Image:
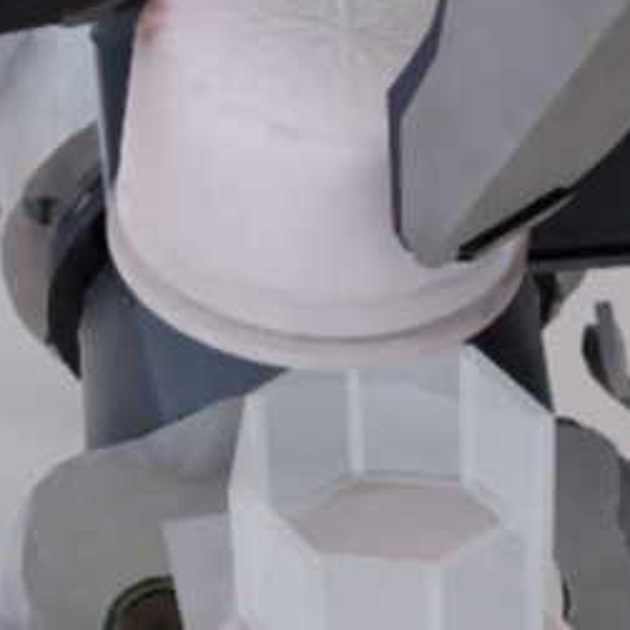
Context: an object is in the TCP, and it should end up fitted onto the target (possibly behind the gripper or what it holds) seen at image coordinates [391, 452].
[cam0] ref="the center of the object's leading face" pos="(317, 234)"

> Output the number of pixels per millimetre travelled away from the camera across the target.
9.0

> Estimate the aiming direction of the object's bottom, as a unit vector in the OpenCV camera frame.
[-0.08, 0.76, 0.64]

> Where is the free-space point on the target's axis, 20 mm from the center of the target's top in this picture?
(387, 276)

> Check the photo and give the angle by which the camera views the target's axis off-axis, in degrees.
43

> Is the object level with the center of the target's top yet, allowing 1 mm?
no

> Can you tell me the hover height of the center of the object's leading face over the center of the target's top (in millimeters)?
16.7

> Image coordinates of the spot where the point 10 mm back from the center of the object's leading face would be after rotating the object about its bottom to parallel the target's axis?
(313, 141)

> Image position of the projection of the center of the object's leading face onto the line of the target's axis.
(387, 307)

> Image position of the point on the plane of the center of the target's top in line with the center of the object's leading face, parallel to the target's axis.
(323, 379)

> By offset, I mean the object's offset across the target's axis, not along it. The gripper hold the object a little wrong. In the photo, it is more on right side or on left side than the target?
Left side

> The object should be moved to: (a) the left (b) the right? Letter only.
b

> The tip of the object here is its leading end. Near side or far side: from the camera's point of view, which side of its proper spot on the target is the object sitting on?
Far side

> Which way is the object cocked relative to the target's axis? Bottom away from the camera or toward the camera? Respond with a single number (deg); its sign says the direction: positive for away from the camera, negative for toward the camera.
-6
